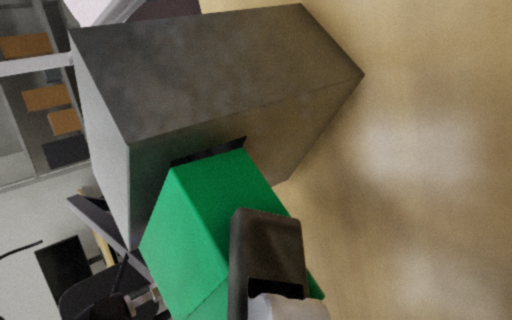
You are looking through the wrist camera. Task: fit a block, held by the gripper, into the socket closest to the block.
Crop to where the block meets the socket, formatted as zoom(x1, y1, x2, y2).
zoom(80, 70, 310, 300)
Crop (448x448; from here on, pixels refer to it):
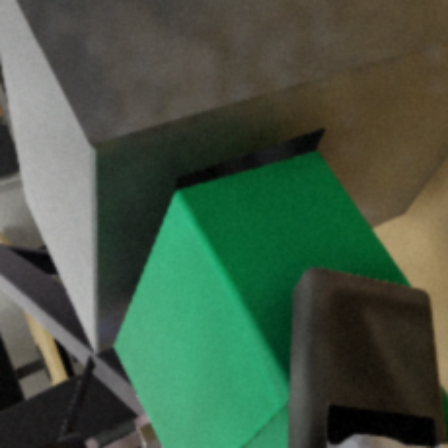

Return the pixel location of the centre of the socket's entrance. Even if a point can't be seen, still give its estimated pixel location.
(230, 229)

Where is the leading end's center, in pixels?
(207, 257)

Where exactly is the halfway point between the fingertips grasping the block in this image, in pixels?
(293, 356)

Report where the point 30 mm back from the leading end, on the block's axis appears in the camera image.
(279, 382)

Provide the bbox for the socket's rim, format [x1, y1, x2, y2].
[154, 126, 326, 311]

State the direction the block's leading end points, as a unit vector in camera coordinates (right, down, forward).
[-0.54, -0.77, 0.34]

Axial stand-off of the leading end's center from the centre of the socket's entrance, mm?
6.8 mm

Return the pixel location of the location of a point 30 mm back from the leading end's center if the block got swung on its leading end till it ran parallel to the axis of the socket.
(276, 383)

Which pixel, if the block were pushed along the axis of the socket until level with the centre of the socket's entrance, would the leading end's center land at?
(192, 230)

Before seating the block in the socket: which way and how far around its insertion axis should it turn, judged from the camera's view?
counterclockwise 9°

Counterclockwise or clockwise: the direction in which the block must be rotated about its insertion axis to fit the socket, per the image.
counterclockwise

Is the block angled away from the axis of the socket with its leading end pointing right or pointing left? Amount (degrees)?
left, 1°

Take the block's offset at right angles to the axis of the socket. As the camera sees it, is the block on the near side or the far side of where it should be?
the near side

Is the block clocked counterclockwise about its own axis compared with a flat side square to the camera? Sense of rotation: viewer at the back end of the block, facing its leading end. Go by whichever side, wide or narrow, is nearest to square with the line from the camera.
no

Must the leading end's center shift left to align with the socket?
no

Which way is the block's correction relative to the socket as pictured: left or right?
Right

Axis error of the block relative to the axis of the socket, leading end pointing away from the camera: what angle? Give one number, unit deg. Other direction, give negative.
0

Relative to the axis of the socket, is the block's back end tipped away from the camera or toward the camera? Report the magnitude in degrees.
0°
